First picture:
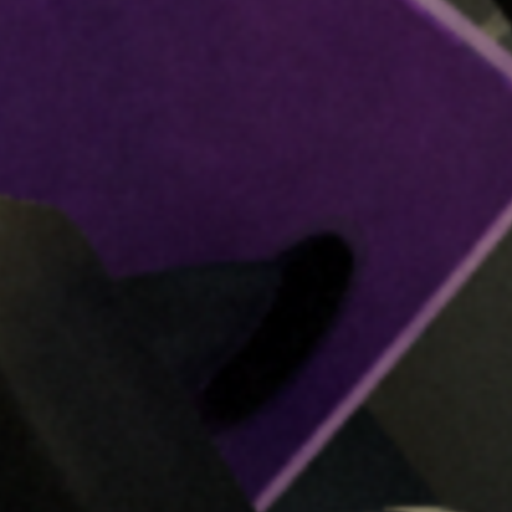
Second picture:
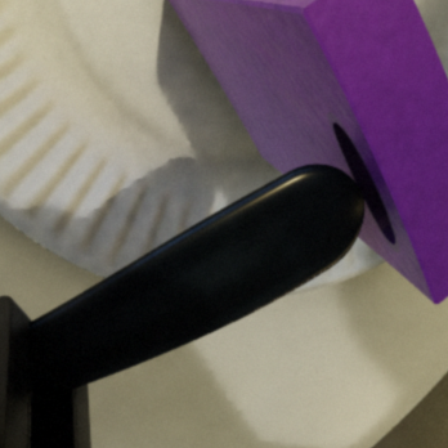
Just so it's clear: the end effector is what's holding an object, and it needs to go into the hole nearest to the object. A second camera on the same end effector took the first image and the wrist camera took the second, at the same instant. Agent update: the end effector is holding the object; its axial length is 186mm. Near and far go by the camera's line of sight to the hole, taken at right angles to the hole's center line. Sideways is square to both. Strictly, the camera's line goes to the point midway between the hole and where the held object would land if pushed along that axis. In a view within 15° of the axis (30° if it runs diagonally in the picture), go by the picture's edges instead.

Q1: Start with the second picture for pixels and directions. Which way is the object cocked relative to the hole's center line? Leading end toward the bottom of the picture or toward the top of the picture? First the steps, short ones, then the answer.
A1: Leading end at (359, 191)
50 mm back along its center line: (95, 338)
If it were straight, that would be at (103, 357)
The difference has a component of 20.5 px toward the top of the picture
At about 5.92 px/mm, that's 20.5 / 5.92 = 3.5 mm
Its tail end leans asin(3.5 / 50) = 4° that way, so its leading end points toward the bottom of the picture
Answer: down
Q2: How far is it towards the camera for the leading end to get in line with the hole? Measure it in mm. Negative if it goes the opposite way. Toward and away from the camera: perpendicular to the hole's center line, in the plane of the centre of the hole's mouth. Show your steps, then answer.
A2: The second picture: leading end at (359, 191), hole at (366, 186)
The first picture: leading end at (234, 339), hole at (256, 341)
Let g be the gap along the axis, d the offset away from the second picture's camera, and s the offset downward in the second picture
s ≈ -0.1 mm
In the second picture it looks 1.4 mm out along the axis: 0.97 g + 0.25 d = 1.4
In the first picture it looks 1.7 mm out along the axis: 0.32 g + 0.79 d + 0.52 s = 1.7
Solving: g = 1.0 mm, d = 1.8 mm
Answer: 1.8
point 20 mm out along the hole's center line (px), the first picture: (186, 374)
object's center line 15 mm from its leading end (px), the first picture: (179, 350)
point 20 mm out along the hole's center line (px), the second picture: (265, 257)
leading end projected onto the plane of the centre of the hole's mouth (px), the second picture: (363, 187)
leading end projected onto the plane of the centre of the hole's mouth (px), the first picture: (237, 337)
